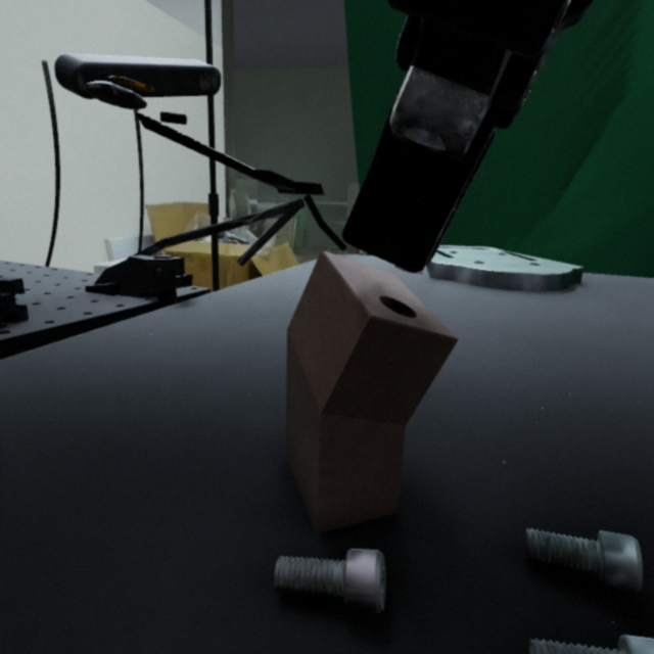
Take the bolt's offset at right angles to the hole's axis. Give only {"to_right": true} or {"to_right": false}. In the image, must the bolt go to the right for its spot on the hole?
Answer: {"to_right": true}
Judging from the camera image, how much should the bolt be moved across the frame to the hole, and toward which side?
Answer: 2 mm toward the right
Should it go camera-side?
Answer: Yes.
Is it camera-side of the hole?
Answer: No.
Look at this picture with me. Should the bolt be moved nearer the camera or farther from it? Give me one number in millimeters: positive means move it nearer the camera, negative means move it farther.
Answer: +3 mm
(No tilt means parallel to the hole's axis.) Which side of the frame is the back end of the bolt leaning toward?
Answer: Left
